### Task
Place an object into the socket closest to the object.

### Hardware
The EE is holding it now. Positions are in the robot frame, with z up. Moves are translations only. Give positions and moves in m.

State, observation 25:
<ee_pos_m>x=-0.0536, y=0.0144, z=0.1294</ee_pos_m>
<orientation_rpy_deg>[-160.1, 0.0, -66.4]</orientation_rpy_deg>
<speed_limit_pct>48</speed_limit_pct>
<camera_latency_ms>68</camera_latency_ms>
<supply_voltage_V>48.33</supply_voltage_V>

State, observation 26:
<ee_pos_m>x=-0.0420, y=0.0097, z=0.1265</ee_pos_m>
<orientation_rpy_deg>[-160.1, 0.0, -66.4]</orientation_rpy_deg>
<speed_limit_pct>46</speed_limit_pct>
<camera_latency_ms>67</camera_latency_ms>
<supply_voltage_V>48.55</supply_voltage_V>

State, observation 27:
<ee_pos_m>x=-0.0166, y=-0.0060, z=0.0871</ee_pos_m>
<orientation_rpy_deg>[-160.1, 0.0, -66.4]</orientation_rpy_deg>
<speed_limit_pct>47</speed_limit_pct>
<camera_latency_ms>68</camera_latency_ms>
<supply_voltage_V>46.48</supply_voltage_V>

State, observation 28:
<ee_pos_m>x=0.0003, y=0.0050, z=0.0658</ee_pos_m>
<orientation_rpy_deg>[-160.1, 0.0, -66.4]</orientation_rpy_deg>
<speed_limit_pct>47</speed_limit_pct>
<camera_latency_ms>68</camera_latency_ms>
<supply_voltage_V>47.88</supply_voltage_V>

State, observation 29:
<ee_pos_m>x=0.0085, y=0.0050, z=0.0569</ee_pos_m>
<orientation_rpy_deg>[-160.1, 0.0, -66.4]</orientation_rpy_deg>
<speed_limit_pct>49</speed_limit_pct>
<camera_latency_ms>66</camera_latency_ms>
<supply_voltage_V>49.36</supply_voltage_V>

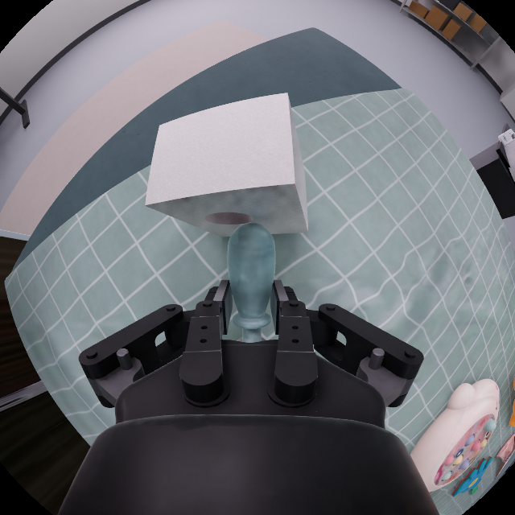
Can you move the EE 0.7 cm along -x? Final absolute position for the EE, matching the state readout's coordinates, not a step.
x=0.0015, y=0.0050, z=0.0569
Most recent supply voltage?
49.36 V
